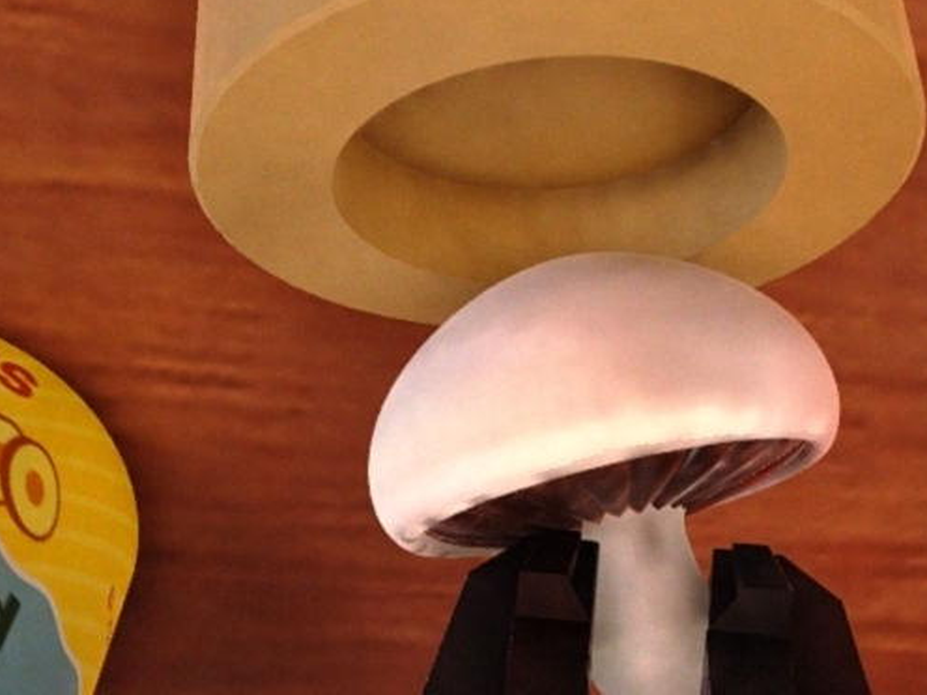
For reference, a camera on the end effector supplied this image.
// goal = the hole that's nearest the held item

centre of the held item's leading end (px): [562, 266]
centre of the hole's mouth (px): [561, 186]
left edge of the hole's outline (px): [335, 204]
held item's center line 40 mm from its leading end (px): [659, 672]
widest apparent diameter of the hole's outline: 456 px
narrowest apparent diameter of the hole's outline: 227 px
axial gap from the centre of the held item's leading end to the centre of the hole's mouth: 1.9 mm
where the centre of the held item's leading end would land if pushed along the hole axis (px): [560, 249]
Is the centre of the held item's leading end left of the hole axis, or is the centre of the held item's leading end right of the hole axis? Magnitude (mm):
left, 0.5 mm
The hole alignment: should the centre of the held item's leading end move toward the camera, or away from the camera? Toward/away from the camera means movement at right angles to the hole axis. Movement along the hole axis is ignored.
toward
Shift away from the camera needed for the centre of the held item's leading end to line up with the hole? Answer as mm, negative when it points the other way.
-12.9
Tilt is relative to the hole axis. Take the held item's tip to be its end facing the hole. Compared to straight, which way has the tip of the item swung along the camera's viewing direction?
Toward the camera
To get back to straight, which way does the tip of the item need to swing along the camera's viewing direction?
Away from the camera
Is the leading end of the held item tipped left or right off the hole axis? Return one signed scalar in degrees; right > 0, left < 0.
-8.6
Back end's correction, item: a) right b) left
b
